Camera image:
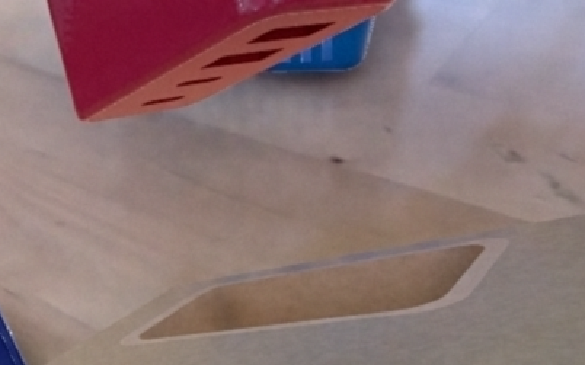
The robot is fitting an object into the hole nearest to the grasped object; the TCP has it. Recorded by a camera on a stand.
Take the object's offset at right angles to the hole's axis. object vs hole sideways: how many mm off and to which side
2.8 mm, left

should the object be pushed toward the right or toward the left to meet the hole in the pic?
toward the right

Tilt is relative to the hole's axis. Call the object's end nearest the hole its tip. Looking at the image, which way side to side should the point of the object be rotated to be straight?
Right

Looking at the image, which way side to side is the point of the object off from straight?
Left

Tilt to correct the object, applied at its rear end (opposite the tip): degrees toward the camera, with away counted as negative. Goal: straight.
7°

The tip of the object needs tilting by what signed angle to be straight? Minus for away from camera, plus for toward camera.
-7°

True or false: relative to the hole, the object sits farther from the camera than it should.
True

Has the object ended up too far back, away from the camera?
Yes

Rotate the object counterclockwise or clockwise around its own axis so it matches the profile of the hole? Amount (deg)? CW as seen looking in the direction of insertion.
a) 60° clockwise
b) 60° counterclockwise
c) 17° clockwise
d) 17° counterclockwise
d

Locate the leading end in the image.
(220, 70)

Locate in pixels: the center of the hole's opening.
(299, 294)

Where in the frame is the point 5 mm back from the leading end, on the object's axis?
(212, 36)

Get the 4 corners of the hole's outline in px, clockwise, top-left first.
(127, 342), (212, 287), (492, 240), (437, 305)

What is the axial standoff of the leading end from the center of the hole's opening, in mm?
35.0 mm

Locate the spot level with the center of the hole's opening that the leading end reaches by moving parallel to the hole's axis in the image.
(280, 294)
